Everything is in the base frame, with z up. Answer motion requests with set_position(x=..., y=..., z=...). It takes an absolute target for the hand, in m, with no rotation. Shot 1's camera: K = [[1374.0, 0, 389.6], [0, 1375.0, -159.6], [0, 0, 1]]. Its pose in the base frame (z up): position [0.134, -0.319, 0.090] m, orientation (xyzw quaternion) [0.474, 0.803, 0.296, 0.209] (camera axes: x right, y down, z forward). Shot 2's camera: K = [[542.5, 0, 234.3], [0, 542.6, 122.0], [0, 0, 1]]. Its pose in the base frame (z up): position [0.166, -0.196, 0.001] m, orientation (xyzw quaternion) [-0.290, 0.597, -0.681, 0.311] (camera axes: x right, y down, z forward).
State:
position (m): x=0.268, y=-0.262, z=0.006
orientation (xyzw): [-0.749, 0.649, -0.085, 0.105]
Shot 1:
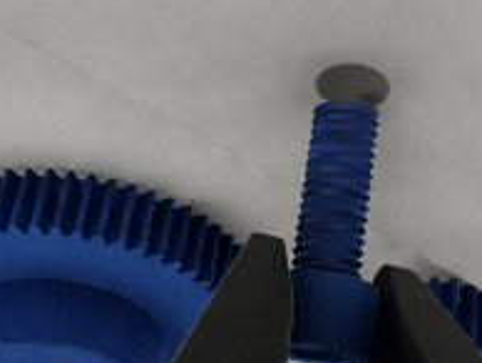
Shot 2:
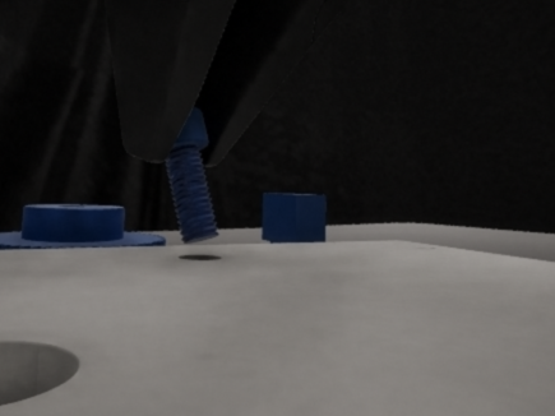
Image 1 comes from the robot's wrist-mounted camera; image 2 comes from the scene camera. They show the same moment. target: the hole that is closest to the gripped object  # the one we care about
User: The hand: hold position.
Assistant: set_position(x=0.268, y=-0.262, z=0.006)
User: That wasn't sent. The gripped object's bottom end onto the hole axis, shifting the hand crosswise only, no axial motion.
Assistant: set_position(x=0.268, y=-0.262, z=0.006)
